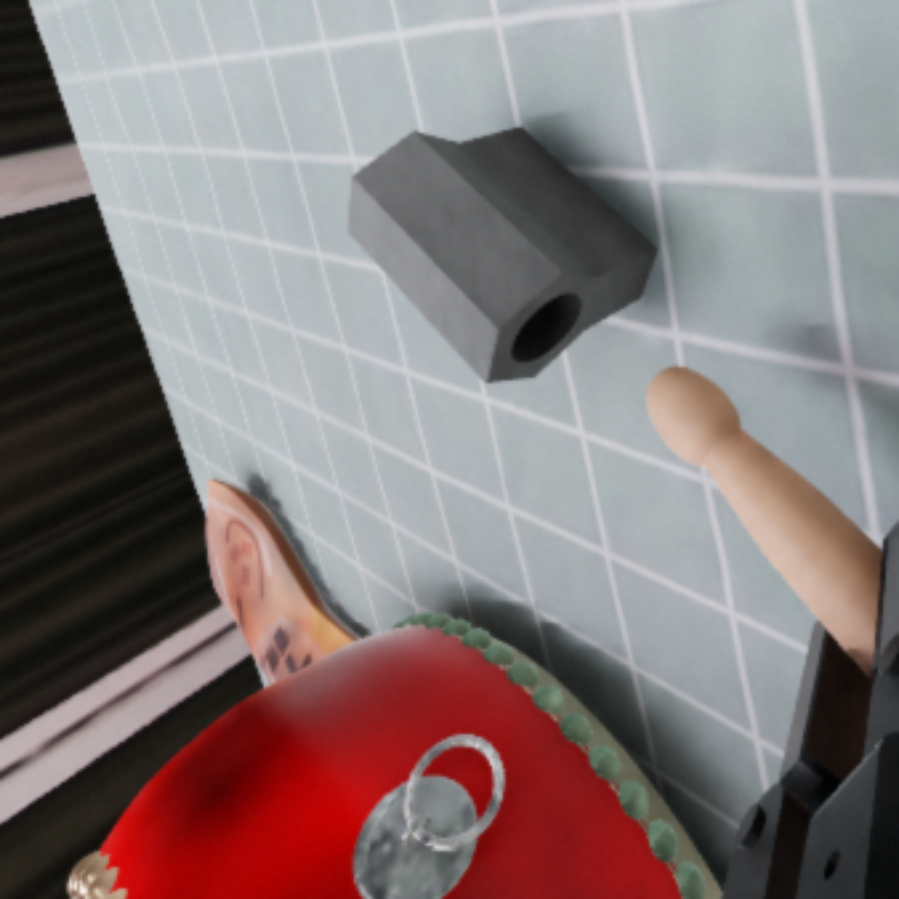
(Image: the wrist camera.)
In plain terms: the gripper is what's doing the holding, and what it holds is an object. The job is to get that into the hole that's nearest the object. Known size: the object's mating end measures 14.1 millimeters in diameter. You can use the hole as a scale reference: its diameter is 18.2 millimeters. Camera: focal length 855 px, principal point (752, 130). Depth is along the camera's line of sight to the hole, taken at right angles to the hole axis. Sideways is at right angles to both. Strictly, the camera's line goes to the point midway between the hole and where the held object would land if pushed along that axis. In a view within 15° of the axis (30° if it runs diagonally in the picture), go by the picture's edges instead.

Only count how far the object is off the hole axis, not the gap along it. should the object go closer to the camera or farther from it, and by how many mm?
farther from the camera, 9.2 mm
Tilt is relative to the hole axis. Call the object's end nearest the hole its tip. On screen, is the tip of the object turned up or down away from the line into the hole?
up
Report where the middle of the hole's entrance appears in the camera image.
(547, 327)
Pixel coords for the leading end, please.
(657, 377)
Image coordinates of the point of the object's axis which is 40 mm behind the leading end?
(810, 541)
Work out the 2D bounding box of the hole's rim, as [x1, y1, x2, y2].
[511, 292, 581, 362]
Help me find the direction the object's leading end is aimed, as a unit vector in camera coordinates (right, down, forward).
[-0.70, -0.58, 0.42]
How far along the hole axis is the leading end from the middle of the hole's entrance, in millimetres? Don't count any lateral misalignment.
28.6 mm
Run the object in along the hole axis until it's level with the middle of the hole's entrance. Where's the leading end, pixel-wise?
(561, 284)
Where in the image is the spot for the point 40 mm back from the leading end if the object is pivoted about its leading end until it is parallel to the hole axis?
(818, 531)
